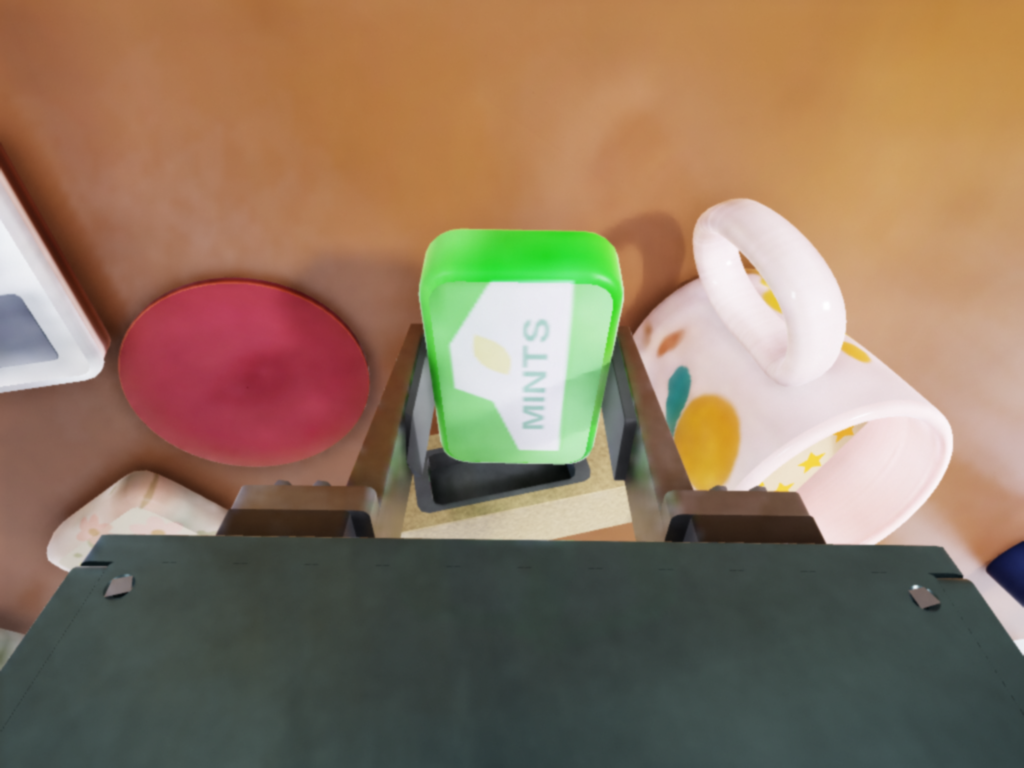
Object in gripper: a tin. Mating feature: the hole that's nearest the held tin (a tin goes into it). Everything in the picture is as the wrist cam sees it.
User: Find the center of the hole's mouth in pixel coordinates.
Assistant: (500,466)

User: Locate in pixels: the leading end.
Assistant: (516,443)

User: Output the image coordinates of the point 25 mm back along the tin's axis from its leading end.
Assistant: (518,400)

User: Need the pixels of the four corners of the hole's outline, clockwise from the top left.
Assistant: (425,455), (561,429), (577,477), (433,506)

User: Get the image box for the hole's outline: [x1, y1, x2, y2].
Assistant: [425, 429, 577, 506]

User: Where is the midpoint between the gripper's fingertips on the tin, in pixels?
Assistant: (519,358)

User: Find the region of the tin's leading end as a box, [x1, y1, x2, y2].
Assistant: [456, 421, 576, 466]

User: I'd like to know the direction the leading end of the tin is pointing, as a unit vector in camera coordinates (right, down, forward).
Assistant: [-0.01, 0.66, 0.75]

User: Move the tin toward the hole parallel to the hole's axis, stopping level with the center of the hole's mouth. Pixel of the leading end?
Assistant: (516,461)

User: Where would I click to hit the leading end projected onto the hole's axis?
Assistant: (500,448)

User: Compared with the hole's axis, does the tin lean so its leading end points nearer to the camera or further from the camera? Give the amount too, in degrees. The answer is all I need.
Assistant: 2° nearer

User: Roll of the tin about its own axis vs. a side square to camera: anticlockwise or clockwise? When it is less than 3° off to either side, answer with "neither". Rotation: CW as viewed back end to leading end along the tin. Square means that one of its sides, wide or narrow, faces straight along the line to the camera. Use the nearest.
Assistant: neither

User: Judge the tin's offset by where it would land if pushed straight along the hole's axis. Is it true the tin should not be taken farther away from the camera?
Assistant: Yes

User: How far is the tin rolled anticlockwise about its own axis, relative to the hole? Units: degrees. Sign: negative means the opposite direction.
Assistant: -14

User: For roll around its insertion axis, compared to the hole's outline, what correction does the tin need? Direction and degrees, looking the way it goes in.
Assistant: Counterclockwise 14°

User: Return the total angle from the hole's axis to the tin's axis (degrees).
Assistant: 2
